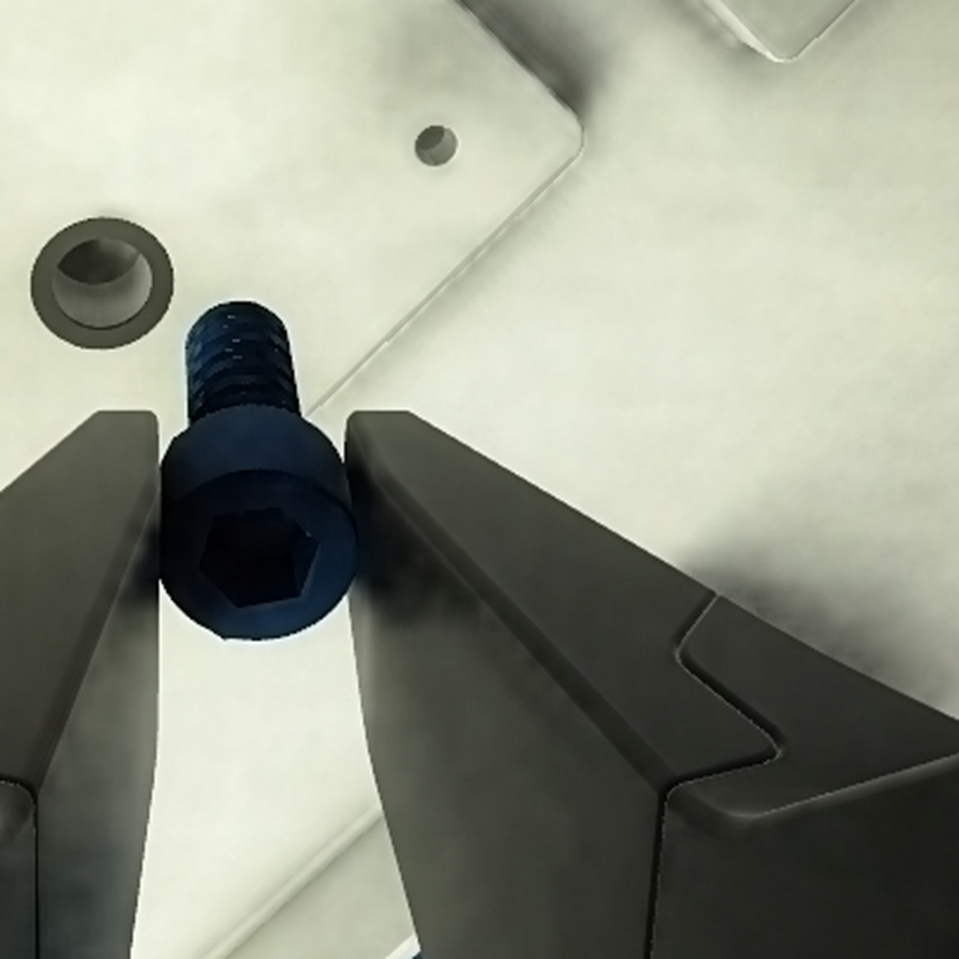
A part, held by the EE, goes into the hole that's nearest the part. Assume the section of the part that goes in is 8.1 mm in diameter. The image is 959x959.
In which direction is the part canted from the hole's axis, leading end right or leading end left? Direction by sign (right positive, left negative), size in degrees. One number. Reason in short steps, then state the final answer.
Leading end at (237, 344)
20 mm back along its center line: (250, 484)
If it were straight, that would be at (279, 478)
The difference has a component of 29.2 px left
At about 15.05 px/mm, that's 29.2 / 15.05 = 1.9 mm
Its back end leans asin(1.9 / 20) = 5° that way, so its leading end points right
Answer: 5
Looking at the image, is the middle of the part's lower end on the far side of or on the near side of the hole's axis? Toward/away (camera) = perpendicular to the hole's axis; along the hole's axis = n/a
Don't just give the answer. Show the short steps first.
Leading end at (237, 344), hole at (102, 284)
Gap along the axis ≈ 18.6 mm
Pushed straight in, it lands at (207, 250)
Its miss has a component of 9.2 px to the near side
Scale that way ≈ 10.36 px/mm
Offset = 9.2 / 10.36 = 0.9 mm
Answer: Near side
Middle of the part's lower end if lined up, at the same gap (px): (117, 383)
